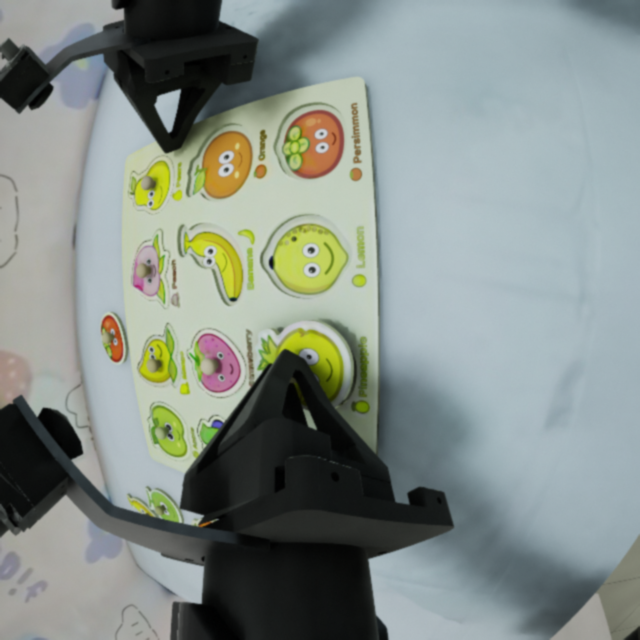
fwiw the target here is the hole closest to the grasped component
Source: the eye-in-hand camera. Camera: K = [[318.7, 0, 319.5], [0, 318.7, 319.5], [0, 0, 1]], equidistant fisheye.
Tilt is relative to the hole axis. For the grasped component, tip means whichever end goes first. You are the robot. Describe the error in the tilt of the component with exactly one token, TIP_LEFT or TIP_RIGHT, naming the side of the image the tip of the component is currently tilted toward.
TIP_RIGHT
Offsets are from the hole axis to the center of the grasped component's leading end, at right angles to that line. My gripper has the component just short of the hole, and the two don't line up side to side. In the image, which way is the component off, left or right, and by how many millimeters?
Right, 3.6 mm
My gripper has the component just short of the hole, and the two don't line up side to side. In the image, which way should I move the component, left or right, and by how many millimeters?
Left, 3.6 mm
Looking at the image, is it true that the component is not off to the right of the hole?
No
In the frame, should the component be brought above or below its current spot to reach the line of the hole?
Below
